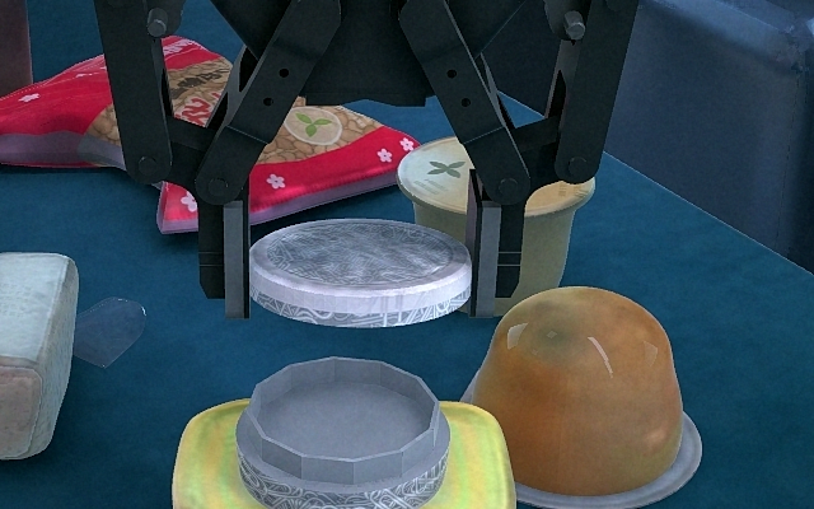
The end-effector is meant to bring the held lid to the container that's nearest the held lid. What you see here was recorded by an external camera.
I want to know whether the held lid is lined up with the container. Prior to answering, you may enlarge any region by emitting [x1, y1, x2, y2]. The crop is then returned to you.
[140, 139, 510, 509]
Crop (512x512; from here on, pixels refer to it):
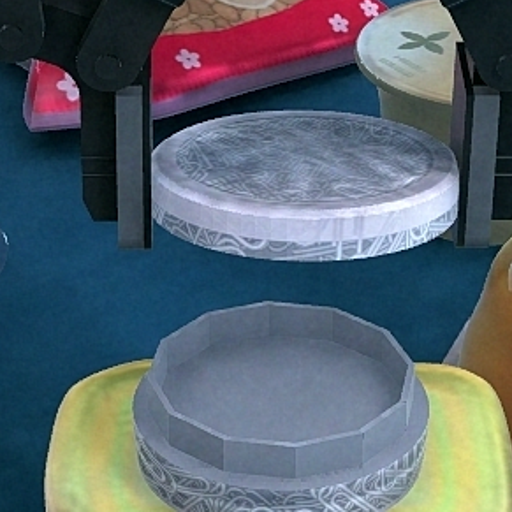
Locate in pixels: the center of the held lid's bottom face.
x=304, y=203
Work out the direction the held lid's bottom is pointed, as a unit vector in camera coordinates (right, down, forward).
[-0.02, 0.94, 0.33]
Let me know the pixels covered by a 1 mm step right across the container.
4.8
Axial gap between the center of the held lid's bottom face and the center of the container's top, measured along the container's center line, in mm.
40 mm
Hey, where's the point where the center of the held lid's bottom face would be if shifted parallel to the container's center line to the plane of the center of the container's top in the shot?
x=301, y=369
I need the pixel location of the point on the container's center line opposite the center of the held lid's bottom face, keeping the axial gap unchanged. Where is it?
x=284, y=204
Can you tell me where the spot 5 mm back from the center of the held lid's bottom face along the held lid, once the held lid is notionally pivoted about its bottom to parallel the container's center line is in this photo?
x=304, y=181
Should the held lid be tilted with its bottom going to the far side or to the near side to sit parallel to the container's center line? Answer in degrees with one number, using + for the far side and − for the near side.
+8.5
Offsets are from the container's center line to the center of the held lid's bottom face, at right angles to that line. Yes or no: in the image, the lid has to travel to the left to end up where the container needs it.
Yes
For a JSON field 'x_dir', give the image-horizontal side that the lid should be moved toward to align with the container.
left
